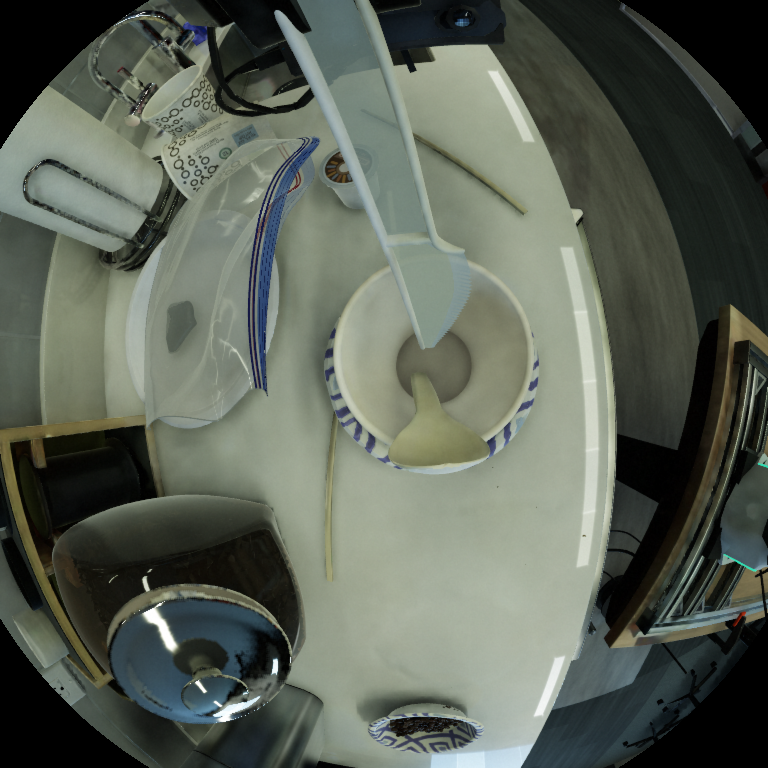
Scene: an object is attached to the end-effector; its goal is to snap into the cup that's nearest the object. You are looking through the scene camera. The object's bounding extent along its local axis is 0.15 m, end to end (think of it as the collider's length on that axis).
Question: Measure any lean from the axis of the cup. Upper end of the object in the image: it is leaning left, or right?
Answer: left
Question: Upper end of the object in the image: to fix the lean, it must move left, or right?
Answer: right
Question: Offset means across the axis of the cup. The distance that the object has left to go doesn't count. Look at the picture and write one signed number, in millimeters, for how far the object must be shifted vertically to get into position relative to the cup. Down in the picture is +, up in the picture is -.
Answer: +0.9 mm
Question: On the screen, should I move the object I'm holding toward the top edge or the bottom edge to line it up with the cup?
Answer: bottom
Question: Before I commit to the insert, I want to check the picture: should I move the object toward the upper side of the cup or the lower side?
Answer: Move it toward the lower side in the picture.
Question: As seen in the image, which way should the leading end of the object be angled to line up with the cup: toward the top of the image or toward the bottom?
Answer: top
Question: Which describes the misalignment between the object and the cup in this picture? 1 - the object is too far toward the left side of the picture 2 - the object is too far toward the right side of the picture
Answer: 1
